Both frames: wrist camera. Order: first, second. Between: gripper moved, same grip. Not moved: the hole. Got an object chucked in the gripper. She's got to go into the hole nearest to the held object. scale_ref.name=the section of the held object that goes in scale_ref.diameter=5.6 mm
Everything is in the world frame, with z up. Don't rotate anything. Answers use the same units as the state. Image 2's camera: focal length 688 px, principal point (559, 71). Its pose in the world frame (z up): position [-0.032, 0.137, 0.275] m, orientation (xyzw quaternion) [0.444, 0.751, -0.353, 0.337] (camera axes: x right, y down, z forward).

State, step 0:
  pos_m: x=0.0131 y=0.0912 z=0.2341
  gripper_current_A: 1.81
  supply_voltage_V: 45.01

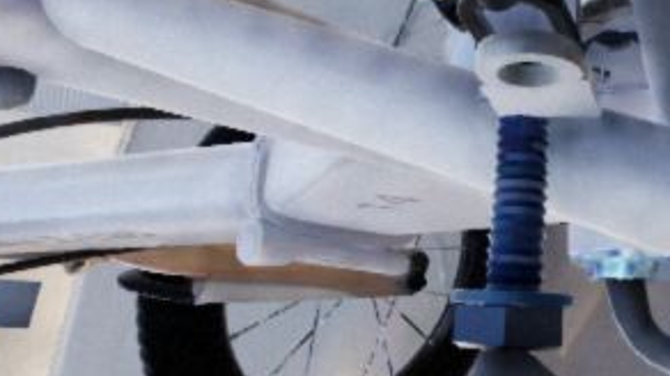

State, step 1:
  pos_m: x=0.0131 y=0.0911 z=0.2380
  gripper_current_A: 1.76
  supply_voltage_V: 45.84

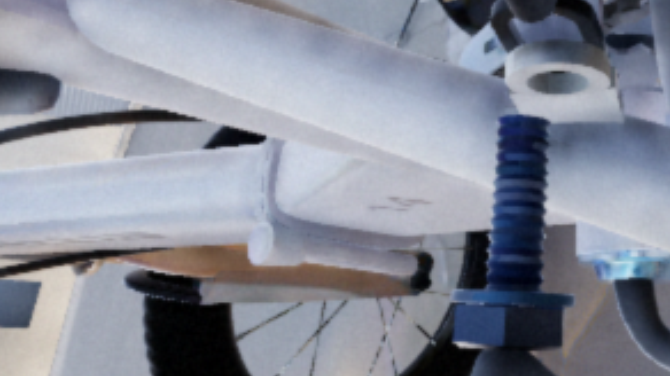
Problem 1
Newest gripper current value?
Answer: 1.76 A
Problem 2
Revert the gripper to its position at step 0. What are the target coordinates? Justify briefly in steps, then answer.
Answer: Now at x=0.0131 y=0.0911 z=0.2380
Move by x=0.0000 y=0.0001 z=-0.0039
x: 0.0131 + 0.0000 = 0.0131
y: 0.0911 + 0.0001 = 0.0912
z: 0.2380 - 0.0039 = 0.2341
=> x=0.0131 y=0.0912 z=0.2341
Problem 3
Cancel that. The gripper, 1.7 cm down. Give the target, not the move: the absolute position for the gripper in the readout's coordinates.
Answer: x=0.0131 y=0.0911 z=0.2210
